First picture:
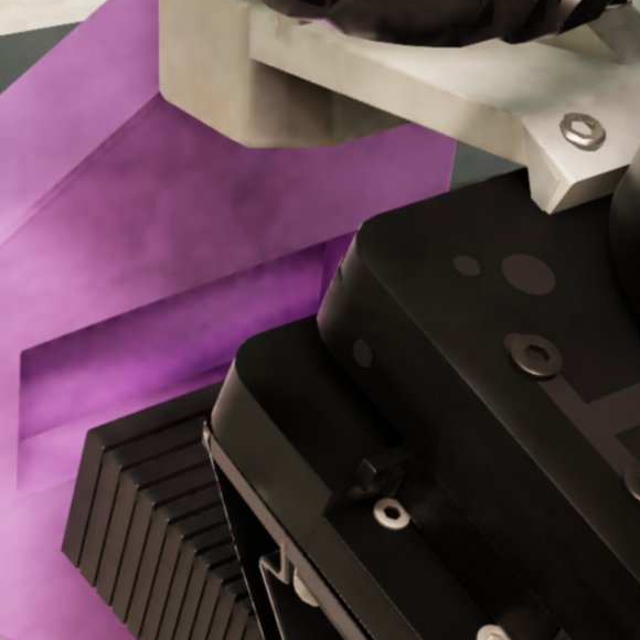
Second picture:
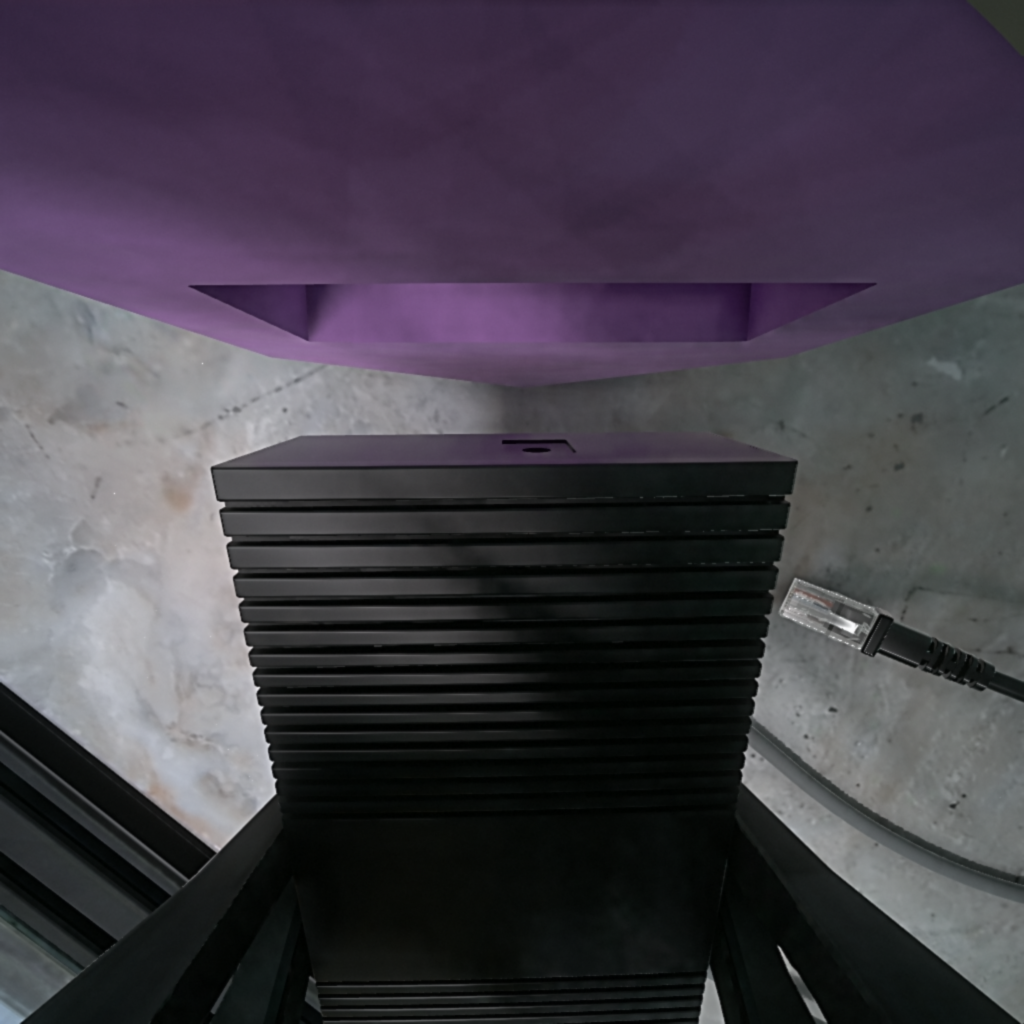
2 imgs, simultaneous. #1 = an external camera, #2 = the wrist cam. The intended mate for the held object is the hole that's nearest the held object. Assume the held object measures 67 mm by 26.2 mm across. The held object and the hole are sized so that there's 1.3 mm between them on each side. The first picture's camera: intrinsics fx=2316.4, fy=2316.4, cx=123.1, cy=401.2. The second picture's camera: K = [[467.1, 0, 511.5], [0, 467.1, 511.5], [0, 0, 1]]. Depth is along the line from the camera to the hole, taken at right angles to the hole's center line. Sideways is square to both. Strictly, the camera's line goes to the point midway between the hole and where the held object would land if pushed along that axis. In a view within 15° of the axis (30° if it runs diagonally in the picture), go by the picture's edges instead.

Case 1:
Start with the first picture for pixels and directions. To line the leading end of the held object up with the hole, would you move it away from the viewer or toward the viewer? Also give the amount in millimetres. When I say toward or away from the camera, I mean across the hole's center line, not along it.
away, 0.6 mm
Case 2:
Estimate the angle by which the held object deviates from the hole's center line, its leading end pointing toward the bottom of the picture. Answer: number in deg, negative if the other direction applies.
-5
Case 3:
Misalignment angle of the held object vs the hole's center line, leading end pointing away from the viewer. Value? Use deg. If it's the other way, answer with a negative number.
-7
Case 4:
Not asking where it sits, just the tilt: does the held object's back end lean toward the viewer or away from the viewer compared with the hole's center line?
away
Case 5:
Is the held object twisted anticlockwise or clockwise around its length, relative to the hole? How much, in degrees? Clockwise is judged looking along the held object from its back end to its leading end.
clockwise, 2°
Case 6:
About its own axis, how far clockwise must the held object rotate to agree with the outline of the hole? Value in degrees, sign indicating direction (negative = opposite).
-2
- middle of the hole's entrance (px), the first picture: [202, 357]
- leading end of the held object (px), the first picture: [252, 423]
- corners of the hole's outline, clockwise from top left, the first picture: [20, 349], [381, 219], [361, 364], [15, 501]
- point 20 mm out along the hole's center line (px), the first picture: [281, 422]
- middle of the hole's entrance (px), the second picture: [526, 319]
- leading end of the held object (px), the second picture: [506, 445]
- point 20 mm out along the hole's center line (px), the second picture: [524, 473]
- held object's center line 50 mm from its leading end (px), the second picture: [509, 737]
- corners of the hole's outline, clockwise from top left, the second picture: [183, 284], [882, 281], [744, 342], [310, 342]
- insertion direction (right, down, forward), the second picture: [0.00, -0.99, -0.15]
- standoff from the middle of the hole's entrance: 16.3 mm
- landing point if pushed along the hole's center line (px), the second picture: [506, 322]
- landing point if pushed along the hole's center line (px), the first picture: [189, 369]
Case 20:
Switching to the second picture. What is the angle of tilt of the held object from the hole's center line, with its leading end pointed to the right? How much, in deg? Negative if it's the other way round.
-1
